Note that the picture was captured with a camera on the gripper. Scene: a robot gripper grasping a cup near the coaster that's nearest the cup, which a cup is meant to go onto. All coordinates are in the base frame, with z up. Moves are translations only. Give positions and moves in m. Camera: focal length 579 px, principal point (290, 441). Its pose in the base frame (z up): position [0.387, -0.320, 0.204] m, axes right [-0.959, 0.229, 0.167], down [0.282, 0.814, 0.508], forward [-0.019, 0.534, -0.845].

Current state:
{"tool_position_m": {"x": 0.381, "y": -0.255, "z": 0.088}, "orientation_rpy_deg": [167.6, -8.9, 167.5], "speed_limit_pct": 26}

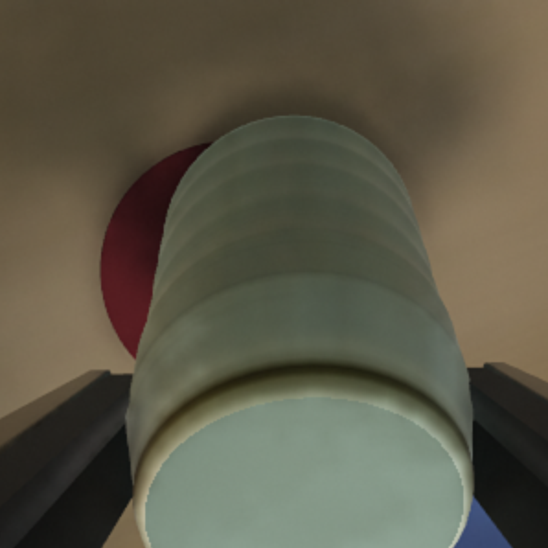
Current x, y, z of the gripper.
{"x": 0.381, "y": -0.255, "z": 0.088}
